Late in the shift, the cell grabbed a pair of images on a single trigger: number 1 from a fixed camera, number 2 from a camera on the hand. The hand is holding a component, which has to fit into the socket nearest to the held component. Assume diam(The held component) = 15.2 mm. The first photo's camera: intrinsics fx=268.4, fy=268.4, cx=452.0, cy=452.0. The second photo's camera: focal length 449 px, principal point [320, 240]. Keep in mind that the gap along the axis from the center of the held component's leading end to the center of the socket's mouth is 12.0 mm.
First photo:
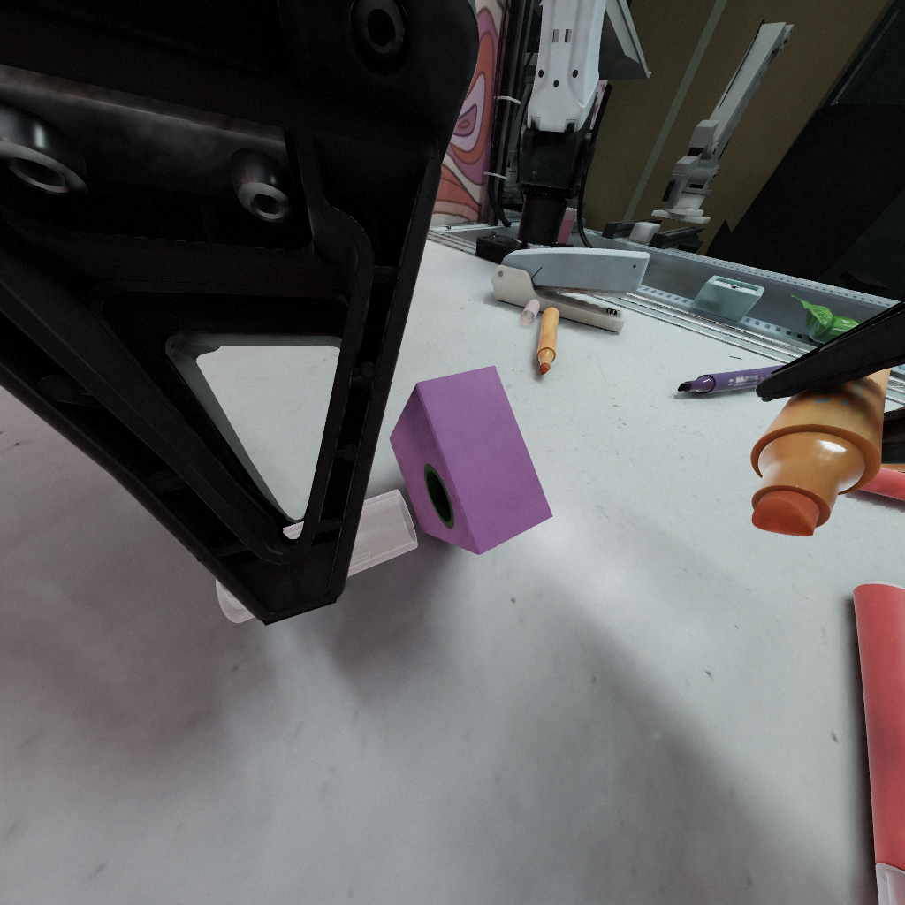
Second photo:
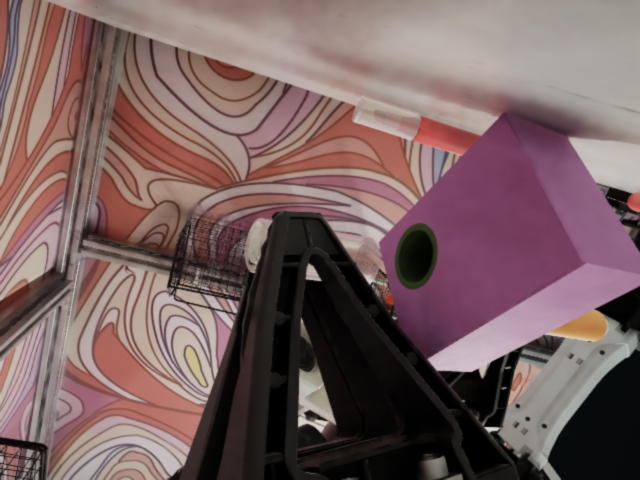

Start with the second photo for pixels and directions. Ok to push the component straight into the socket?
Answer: Not yet. Shift the component 4.2 mm up in the image and 7.8 mm closer to the camera. Then guide it straight in.
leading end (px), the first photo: [406, 518]
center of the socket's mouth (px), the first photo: [437, 496]
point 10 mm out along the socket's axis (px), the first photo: [406, 509]
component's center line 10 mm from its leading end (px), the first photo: [366, 533]
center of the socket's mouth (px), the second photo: [414, 256]
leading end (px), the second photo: [366, 261]
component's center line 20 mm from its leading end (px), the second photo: [308, 253]
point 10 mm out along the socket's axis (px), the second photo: [387, 251]
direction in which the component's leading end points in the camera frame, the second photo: [0.88, 0.15, 0.45]
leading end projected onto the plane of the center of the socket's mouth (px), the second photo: [397, 267]
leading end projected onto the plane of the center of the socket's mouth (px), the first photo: [448, 500]
